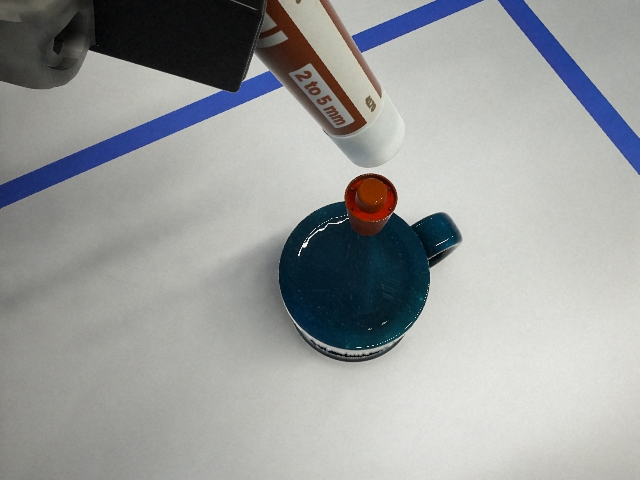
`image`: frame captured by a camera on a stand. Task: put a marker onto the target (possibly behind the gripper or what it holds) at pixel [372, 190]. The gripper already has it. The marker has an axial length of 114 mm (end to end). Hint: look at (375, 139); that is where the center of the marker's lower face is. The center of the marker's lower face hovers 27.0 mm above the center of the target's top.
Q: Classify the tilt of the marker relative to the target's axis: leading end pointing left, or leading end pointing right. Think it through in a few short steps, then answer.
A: Leading end at (375, 139)
30 mm back along its center line: (324, 71)
If it were straight, that would be at (387, 64)
The difference has a component of 61.9 px left
At about 4.54 px/mm, that's 61.9 / 4.54 = 13.6 mm
Its rear end leans asin(13.6 / 30) = 27° that way, so its leading end points right
Answer: Right
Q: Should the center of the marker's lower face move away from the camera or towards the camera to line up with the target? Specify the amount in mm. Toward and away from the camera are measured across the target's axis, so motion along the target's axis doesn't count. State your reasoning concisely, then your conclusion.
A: Leading end at (375, 139), target at (372, 190)
Gap along the axis ≈ 27.0 mm
Pushed straight on, it lands at (368, 181)
Its miss has a component of 8.4 px away from the camera
Scale that way ≈ 2.65 px/mm
Offset = 8.4 / 2.65 = 3.2 mm
Answer: Towards, 3.2 mm
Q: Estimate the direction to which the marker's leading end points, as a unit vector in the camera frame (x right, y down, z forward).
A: [0.49, 0.31, 0.81]
